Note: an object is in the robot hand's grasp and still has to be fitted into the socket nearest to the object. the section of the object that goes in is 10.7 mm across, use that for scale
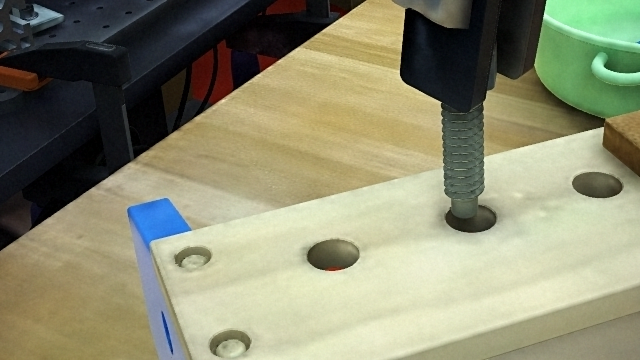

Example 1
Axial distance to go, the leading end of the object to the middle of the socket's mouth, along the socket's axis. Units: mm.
1.1 mm
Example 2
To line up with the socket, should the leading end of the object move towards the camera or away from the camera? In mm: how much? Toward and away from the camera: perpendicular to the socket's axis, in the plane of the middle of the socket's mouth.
Towards, 1.0 mm
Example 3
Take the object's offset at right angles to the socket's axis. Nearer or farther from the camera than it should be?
farther
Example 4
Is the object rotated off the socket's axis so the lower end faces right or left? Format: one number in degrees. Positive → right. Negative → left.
+2.2
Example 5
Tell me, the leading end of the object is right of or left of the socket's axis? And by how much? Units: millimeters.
Left, 1.7 mm
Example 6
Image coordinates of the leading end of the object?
(464, 211)
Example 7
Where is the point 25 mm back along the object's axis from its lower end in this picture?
(462, 134)
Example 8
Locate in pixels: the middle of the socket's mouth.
(470, 217)
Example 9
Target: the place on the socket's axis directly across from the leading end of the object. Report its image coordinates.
(470, 213)
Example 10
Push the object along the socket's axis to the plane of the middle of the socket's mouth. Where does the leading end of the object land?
(464, 215)
